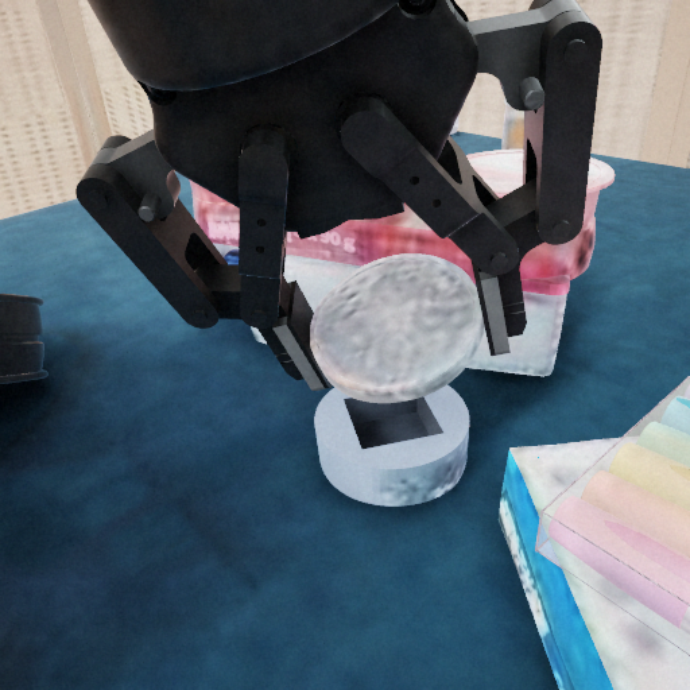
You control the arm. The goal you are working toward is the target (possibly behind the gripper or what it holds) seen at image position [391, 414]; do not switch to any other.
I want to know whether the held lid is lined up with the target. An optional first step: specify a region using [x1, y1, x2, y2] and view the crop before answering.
[210, 220, 590, 600]
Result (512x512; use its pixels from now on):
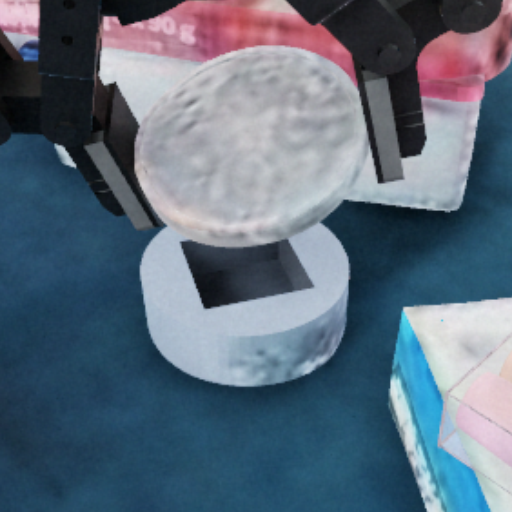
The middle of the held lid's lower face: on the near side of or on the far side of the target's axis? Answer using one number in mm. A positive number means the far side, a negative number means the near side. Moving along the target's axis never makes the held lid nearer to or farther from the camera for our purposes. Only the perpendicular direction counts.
+1
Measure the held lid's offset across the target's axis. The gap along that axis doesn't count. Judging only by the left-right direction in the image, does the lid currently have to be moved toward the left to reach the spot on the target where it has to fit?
Yes
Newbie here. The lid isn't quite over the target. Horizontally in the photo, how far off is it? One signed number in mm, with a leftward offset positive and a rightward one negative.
-3 mm
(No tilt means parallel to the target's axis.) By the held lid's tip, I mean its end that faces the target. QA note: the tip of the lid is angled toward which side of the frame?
Right
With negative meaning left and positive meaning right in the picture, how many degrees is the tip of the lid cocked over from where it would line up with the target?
14°
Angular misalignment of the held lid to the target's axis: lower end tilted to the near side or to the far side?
Far side
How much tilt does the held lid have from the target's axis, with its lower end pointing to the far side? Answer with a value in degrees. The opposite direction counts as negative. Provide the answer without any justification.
+20
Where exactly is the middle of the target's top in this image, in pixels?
(243, 262)
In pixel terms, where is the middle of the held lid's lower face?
(250, 148)
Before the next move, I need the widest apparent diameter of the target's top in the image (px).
207
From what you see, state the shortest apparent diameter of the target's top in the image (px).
132
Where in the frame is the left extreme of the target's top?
(139, 264)
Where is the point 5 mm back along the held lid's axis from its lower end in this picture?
(245, 136)
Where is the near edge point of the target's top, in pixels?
(245, 337)
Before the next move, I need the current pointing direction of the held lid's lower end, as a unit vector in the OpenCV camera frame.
[0.31, 0.58, 0.75]
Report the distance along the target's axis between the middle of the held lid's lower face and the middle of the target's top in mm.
37 mm
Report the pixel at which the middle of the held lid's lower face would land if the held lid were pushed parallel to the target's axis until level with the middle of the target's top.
(253, 261)
